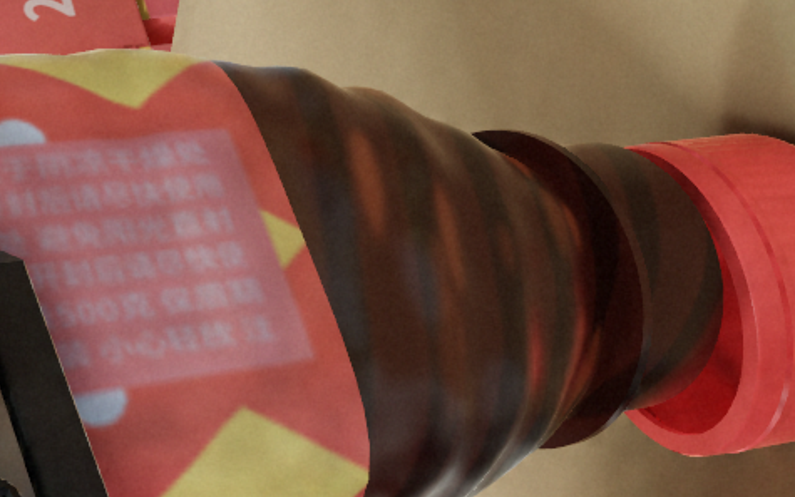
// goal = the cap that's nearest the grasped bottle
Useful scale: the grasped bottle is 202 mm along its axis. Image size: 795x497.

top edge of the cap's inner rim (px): (620, 167)
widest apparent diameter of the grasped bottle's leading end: 273 px
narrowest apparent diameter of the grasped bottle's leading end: 215 px
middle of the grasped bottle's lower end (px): (600, 274)

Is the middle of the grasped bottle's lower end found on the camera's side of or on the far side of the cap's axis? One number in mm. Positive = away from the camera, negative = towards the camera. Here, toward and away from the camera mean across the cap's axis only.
-3

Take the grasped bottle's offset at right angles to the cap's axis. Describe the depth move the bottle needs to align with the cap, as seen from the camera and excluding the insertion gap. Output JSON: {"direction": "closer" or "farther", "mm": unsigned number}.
{"direction": "farther", "mm": 3}
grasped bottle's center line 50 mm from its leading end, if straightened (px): (213, 327)
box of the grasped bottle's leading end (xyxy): [498, 143, 723, 408]
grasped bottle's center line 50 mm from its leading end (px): (268, 320)

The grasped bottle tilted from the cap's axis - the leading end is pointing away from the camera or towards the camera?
away

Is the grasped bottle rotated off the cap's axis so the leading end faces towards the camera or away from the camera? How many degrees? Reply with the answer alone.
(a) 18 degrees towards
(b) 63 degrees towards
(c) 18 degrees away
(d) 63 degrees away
c
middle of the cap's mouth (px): (652, 299)
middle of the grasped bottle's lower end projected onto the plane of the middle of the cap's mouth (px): (656, 267)
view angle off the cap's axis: 60 degrees
